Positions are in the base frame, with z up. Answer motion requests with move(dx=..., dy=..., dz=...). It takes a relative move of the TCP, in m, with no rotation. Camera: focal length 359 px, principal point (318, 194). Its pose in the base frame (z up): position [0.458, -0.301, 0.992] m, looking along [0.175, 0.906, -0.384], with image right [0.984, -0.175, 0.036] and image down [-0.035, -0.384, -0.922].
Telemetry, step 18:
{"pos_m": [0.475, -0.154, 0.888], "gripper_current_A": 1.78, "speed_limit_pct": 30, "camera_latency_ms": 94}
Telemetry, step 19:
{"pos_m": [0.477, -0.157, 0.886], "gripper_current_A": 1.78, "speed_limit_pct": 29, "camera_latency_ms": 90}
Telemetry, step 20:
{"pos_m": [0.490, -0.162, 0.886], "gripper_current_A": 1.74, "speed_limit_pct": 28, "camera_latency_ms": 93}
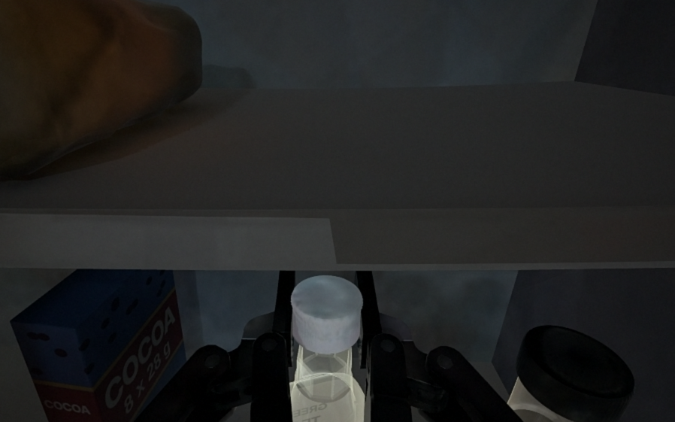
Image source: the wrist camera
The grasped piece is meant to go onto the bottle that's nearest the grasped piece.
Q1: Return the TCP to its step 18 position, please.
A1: move(dx=-0.015, dy=0.008, dz=0.002)
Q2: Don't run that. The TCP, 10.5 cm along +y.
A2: move(dx=0.000, dy=0.105, dz=0.000)
